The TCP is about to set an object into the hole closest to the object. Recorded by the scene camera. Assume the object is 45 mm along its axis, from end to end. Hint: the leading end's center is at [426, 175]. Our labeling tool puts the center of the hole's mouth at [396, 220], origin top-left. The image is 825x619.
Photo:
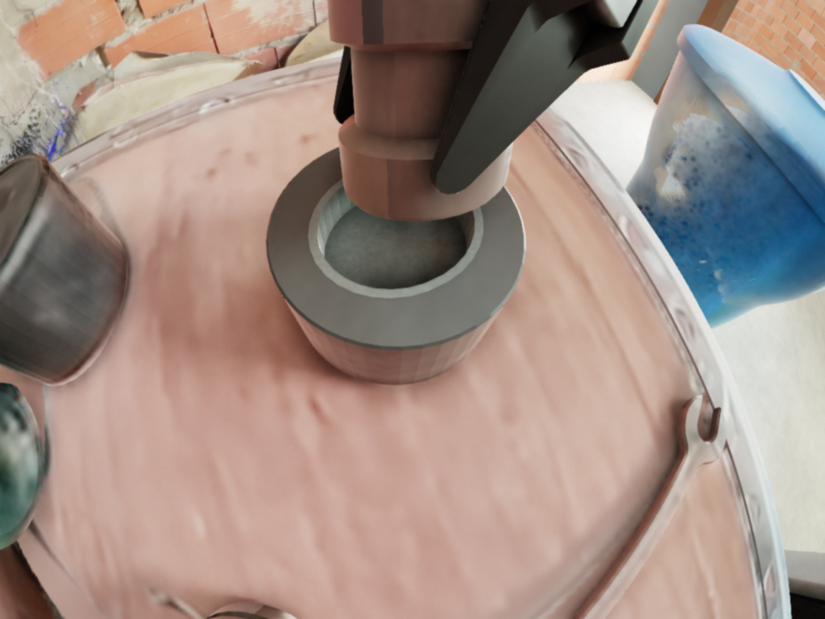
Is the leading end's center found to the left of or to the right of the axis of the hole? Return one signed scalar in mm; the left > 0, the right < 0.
-6

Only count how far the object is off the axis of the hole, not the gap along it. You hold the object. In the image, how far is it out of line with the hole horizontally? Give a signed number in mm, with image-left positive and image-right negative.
-6 mm

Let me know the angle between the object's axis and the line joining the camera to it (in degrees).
59

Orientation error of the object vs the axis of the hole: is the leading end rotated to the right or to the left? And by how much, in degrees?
8° right

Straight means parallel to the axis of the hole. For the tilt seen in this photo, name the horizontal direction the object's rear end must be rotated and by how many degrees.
Right, 8°

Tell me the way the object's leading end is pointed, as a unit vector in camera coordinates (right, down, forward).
[0.06, 0.63, 0.78]

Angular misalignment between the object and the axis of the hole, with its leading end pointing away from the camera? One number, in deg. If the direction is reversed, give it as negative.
-15

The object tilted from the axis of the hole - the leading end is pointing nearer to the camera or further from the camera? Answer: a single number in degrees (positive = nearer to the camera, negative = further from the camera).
15

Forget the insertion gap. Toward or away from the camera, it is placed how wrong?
Too far away from the camera

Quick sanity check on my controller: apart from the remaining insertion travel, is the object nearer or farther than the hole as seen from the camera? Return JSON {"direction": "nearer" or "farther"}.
{"direction": "farther"}

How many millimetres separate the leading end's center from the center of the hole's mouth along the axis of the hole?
11 mm

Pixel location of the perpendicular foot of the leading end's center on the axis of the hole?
[398, 188]

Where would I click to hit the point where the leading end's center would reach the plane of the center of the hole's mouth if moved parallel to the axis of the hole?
[422, 207]
